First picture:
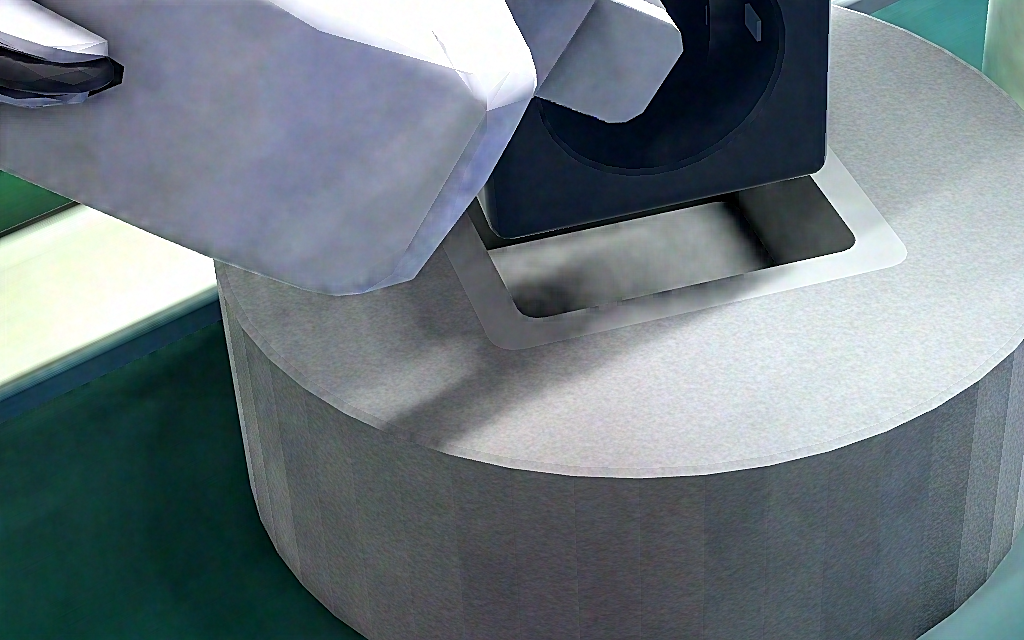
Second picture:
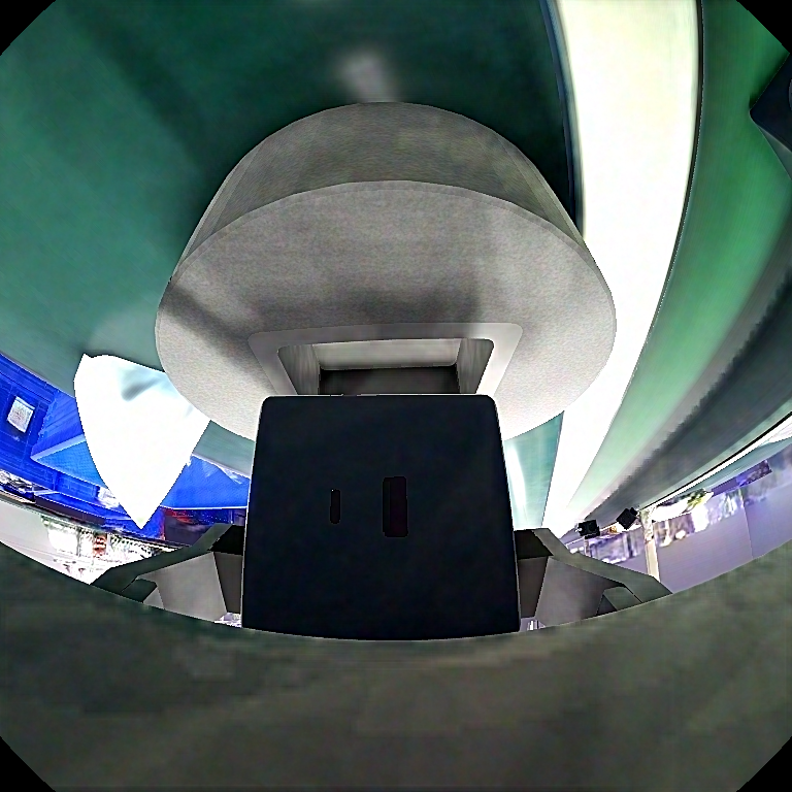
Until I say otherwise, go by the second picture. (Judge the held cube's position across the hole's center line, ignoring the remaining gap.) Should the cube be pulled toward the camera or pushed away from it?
pushed
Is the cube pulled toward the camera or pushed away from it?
pulled
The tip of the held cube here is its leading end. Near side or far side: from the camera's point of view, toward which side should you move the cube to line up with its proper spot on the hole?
Far side
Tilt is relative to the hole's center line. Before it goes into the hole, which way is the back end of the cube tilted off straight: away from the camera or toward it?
The back end is tilted 1.6° toward the camera.
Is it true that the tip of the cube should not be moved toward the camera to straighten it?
No
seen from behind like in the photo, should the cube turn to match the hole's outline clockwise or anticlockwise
anticlockwise
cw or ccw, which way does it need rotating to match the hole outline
ccw
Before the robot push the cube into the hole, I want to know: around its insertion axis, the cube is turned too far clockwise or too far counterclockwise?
Too far clockwise
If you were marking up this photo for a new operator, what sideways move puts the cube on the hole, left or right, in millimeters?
Right, 2.9 mm
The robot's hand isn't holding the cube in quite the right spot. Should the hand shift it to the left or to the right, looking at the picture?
It should shift it to the right.
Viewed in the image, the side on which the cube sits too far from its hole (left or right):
Left
